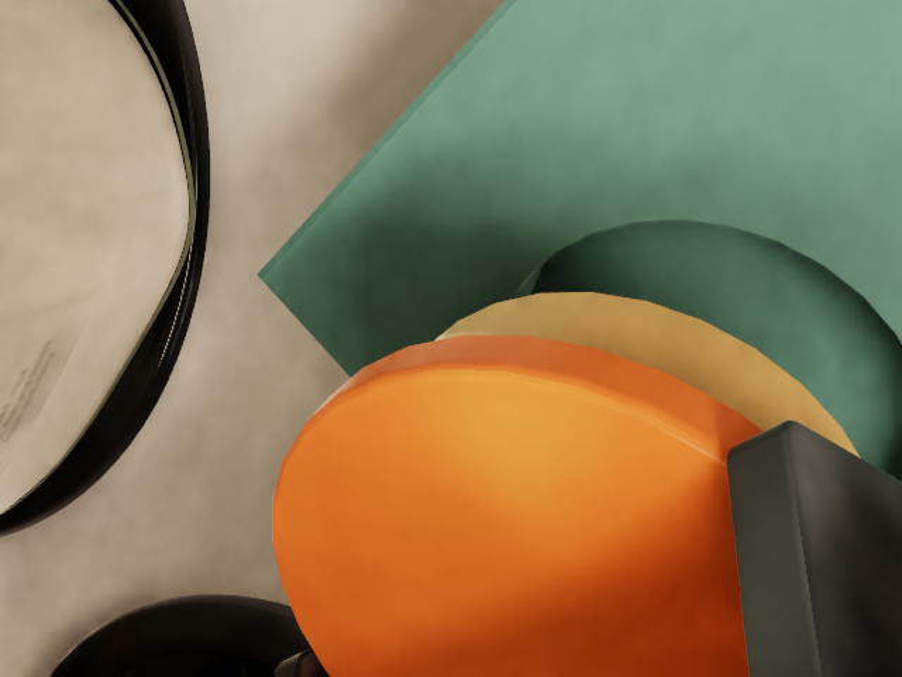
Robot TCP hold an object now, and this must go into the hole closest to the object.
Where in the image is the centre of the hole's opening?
x=690, y=429
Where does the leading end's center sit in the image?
x=621, y=506
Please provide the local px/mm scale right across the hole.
6.5
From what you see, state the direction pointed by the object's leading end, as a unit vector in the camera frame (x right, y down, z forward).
[0.44, -0.50, 0.75]
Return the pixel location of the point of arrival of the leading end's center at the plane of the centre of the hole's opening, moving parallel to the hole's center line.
x=679, y=401
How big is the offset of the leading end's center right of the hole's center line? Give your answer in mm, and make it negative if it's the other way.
-3.4
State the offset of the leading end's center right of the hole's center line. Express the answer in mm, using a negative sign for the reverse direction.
-3.4
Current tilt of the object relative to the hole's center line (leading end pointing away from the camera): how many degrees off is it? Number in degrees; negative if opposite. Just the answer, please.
-4
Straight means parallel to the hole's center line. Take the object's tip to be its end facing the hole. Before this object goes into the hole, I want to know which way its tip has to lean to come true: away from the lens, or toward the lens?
Away from the lens
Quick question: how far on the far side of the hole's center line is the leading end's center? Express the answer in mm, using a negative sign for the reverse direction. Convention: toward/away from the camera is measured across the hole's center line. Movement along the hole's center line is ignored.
-3.8
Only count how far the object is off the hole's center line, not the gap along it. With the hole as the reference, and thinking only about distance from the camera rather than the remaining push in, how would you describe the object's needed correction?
Further from the camera
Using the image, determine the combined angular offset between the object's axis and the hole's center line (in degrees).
4
